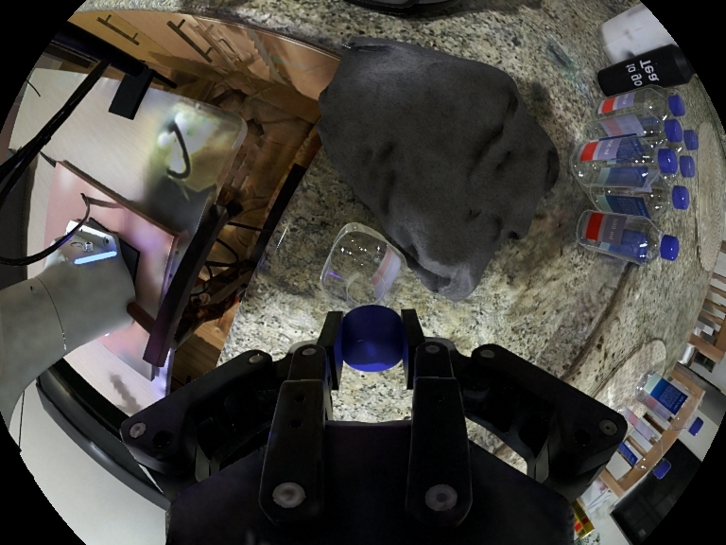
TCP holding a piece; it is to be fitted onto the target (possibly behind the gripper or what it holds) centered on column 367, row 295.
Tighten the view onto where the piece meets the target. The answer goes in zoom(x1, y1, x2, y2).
zoom(320, 260, 440, 380)
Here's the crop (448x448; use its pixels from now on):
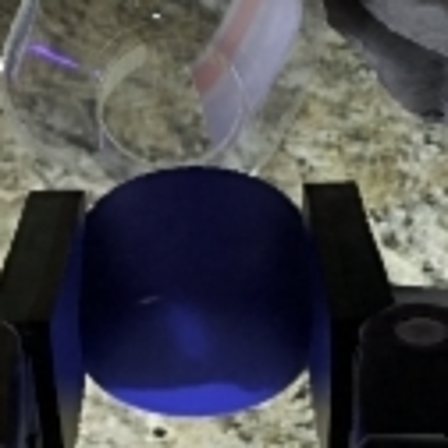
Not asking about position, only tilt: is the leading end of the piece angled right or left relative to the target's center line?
Right
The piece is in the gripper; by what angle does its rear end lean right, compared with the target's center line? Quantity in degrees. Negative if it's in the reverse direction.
-6
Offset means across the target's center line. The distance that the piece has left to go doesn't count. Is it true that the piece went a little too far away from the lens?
Yes
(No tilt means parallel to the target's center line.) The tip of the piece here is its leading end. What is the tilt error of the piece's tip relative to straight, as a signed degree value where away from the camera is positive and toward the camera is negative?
-22°
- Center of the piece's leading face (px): [193, 246]
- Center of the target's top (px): [177, 132]
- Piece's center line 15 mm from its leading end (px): [195, 334]
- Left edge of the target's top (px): [98, 145]
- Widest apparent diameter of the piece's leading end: 230 px
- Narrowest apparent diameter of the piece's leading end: 152 px
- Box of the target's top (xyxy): [98, 57, 255, 204]
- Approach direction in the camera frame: [-0.04, -0.24, 0.97]
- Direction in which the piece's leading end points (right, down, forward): [0.00, -0.60, 0.80]
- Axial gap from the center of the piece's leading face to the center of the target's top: 29.9 mm
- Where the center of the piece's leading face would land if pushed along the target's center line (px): [180, 168]
